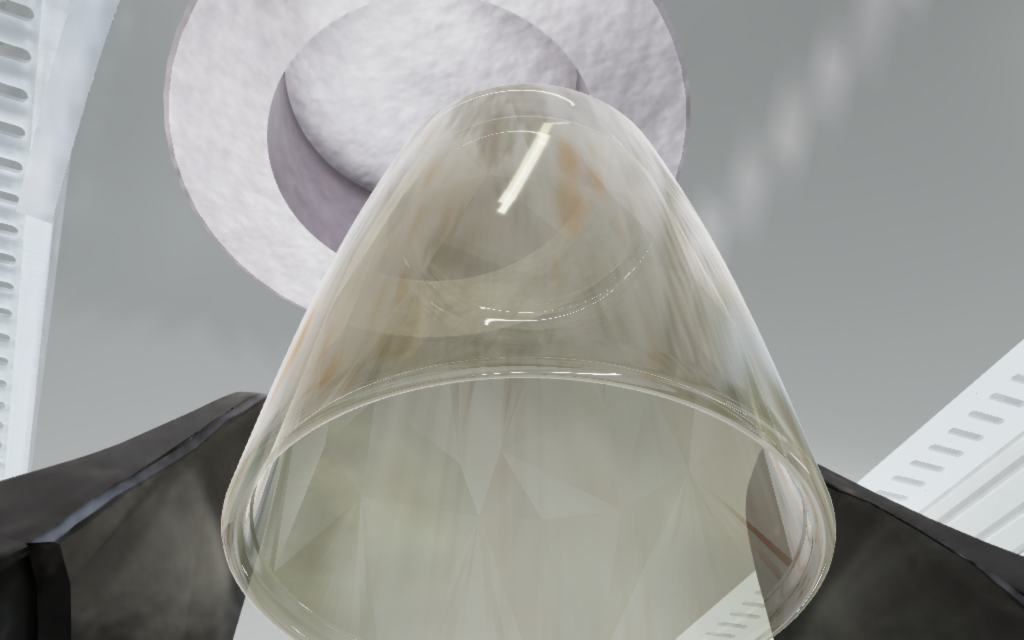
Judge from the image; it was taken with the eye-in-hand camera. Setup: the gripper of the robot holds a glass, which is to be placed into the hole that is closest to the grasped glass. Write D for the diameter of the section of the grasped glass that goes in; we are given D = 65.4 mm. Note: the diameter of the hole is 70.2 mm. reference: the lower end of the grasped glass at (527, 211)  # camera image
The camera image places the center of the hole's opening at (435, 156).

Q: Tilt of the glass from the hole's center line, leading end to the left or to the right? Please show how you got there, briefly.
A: Leading end at (527, 211)
50 mm back along its center line: (527, 403)
If it were straight, that would be at (559, 406)
The difference has a component of 31.7 px to the left
At about 6.64 px/mm, that's 31.7 / 6.64 = 4.8 mm
Its tail end leans asin(4.8 / 50) = 6° that way, so its leading end points to the right
Answer: Right

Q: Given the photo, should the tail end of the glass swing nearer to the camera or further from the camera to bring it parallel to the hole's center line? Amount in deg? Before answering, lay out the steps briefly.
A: If it were straight, the glass would be seen about 36° from end-on
It's seen about 35° from end-on
Its tail end leans 36 - 35 = 1° nearer to the camera, so its leading end points further from the camera
Answer: 1° further
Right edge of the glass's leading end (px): (668, 205)
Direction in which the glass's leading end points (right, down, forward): [0.01, -0.67, 0.74]
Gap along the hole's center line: 23.6 mm
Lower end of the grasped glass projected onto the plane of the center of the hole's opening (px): (516, 146)
